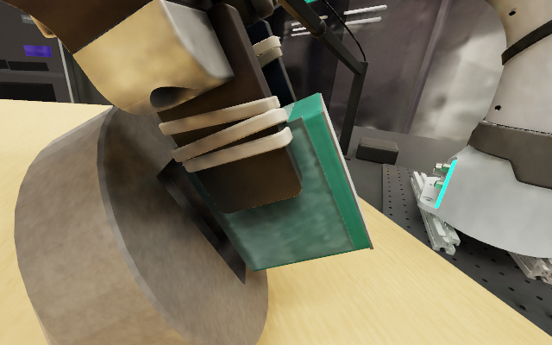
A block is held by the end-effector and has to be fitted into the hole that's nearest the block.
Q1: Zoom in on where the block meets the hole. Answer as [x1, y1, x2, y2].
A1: [80, 0, 370, 290]
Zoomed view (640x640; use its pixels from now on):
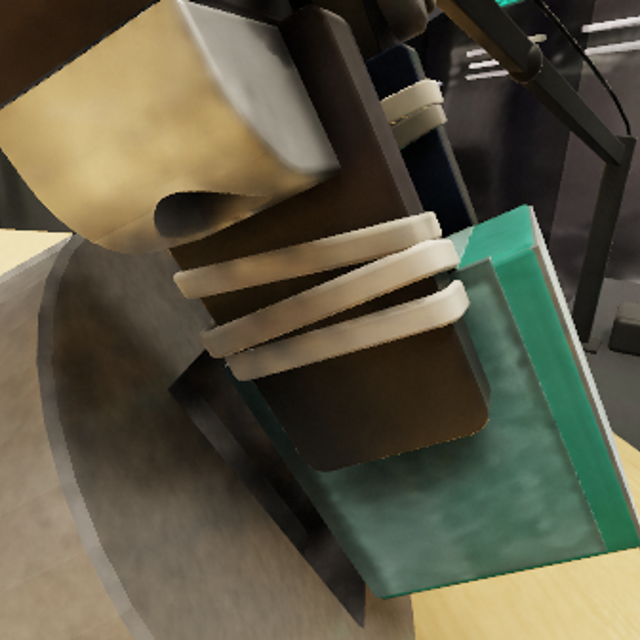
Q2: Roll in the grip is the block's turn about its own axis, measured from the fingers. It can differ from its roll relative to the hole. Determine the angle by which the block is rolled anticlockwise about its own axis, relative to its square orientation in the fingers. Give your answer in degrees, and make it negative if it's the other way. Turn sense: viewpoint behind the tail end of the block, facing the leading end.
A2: -1
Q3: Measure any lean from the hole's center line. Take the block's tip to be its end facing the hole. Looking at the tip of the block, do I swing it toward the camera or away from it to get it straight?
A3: Toward
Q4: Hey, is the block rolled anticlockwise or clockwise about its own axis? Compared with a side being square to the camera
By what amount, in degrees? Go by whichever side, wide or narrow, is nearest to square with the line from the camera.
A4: anticlockwise, 26°
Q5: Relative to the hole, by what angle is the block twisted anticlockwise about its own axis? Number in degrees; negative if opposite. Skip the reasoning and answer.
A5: -2
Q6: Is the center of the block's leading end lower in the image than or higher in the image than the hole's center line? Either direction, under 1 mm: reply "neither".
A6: neither
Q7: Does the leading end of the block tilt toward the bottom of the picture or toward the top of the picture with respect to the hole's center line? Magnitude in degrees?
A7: up, 8°
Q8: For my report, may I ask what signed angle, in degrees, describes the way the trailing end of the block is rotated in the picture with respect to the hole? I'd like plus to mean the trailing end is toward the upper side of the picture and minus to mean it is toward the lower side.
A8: -8°
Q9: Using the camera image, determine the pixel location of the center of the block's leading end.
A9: [340, 442]
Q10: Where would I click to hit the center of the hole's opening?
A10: [295, 463]
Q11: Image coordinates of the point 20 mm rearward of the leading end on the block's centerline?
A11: [462, 402]
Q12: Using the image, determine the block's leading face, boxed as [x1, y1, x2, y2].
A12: [221, 296, 412, 604]
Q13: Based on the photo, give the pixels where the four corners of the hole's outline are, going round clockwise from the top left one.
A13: [235, 315], [366, 504], [364, 632], [167, 389]
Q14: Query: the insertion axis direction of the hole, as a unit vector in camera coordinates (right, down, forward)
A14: [-0.89, 0.45, 0.08]
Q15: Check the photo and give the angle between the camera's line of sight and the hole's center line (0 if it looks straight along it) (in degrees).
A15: 68°
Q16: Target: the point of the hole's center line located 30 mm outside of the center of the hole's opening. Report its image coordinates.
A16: [472, 374]
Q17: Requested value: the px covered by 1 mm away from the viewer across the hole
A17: 2.6
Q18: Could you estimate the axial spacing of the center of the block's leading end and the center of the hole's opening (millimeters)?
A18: 7.7 mm
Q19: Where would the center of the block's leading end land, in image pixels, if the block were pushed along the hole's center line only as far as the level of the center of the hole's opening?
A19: [295, 464]
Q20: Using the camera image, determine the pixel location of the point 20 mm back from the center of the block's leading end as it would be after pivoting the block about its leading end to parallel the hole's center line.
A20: [459, 382]
